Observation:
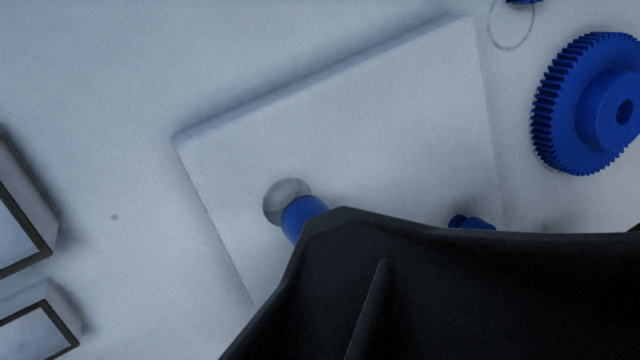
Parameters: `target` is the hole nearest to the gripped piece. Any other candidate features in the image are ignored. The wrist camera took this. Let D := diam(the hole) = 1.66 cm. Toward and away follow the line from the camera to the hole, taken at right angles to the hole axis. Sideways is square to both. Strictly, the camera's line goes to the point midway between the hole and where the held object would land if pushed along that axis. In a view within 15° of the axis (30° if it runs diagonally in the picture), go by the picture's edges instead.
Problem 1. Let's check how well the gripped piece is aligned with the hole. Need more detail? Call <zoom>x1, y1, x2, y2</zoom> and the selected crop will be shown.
<zoom>270, 160, 380, 270</zoom>
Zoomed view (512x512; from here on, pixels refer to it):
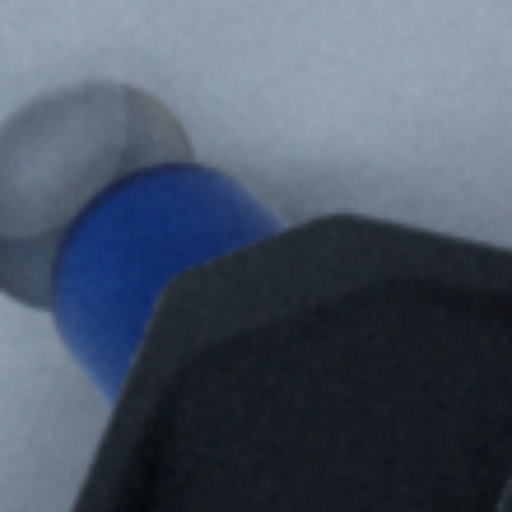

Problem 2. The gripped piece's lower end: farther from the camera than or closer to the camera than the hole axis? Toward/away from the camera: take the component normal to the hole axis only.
farther

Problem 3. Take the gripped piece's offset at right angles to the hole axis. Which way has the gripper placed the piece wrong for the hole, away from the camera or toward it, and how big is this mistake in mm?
Away from the camera, 4 mm.

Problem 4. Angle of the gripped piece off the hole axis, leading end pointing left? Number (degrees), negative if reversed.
0

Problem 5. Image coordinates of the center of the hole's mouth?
x=84, y=199

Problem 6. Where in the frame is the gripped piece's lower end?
x=162, y=274

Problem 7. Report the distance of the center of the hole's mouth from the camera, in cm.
14.7 cm

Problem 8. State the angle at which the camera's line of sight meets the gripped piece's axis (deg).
29°

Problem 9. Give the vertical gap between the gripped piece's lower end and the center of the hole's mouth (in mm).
8 mm

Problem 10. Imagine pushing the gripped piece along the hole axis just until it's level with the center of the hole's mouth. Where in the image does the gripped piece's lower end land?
x=118, y=228
